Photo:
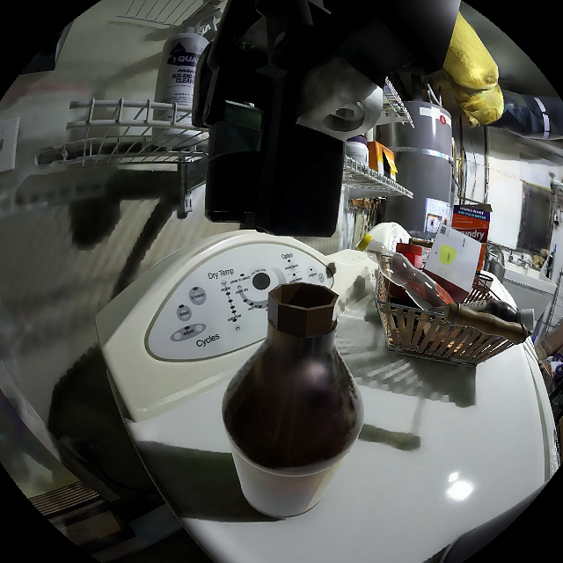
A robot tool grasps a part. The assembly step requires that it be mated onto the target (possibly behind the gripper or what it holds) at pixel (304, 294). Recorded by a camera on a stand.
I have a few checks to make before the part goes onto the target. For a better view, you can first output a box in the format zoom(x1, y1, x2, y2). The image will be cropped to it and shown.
zoom(130, 110, 400, 380)
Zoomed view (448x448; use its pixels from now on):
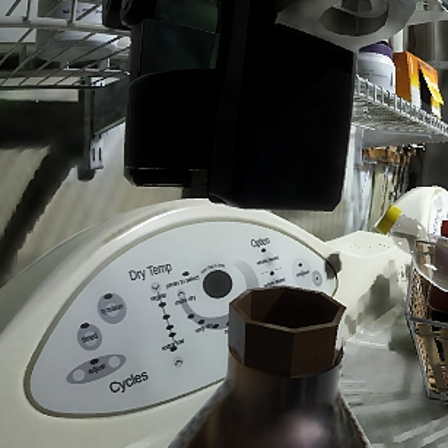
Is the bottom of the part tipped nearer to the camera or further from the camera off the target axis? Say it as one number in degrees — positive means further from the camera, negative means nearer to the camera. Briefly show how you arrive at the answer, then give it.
If it were straight, the part would be seen about 88° from end-on
It's seen about 88° from end-on
Its back end leans 88 - 88 = 0°
Answer: 0
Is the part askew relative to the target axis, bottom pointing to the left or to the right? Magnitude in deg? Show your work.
Bottom at (208, 166)
10 mm back along its center line: (210, 112)
If it were straight, that would be at (210, 112)
The difference has a component of 0.6 px to the right
At about 5.5 px/mm, that's 0.6 / 5.5 = 0.1 mm
Its back end leans asin(0.1 / 10) = 1° that way, so its bottom points to the left
Answer: left, 1°
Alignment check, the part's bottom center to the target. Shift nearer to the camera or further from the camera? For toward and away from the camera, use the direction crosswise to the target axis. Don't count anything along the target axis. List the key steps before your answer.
Bottom at (208, 166), target at (288, 305)
Gap along the axis ≈ 28.6 mm
Pushed straight on, it lands at (207, 310)
Its miss has a component of 8.4 px nearer to the camera
Scale that way ≈ 1.92 px/mm
Offset = 8.4 / 1.92 = 4.4 mm
Answer: further
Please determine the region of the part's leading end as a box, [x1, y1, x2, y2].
[123, 163, 293, 172]
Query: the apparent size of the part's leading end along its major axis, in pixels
170 px
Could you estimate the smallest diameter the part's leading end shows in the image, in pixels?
7 px
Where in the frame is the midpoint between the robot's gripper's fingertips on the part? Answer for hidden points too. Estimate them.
(210, 197)
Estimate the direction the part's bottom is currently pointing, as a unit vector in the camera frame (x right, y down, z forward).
[-0.05, 0.94, 0.34]
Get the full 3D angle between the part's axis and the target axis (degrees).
1°
